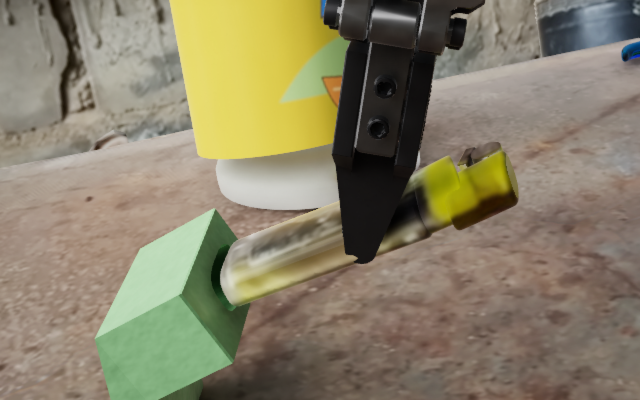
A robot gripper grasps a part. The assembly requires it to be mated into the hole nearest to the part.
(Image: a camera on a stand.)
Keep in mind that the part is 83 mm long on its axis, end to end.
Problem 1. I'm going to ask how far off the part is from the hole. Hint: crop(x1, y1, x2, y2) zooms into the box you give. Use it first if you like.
crop(150, 0, 540, 390)
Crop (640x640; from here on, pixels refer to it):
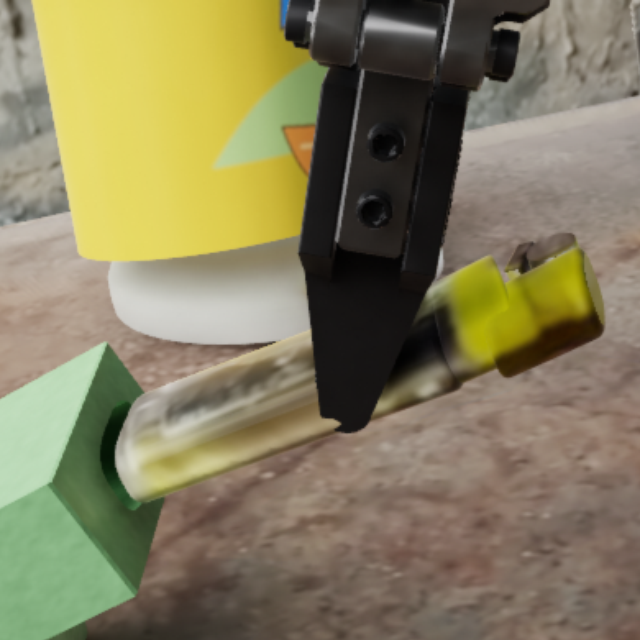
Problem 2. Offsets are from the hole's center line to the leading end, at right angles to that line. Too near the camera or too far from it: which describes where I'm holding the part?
Too near the camera.
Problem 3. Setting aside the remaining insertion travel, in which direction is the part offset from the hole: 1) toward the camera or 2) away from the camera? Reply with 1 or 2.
1
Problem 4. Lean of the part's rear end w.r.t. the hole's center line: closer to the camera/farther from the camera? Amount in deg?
Farther, 1°
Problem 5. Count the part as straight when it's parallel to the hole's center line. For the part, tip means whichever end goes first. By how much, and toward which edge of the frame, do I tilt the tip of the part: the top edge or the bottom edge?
6° toward the bottom edge
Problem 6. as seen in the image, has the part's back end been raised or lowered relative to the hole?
it's been lowered.
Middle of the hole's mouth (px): (128, 453)
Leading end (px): (136, 450)
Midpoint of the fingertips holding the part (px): (349, 402)
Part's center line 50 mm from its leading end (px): (403, 347)
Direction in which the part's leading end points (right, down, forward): [-0.88, 0.35, 0.30]
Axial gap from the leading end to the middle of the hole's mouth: 3 mm
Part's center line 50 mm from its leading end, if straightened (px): (388, 319)
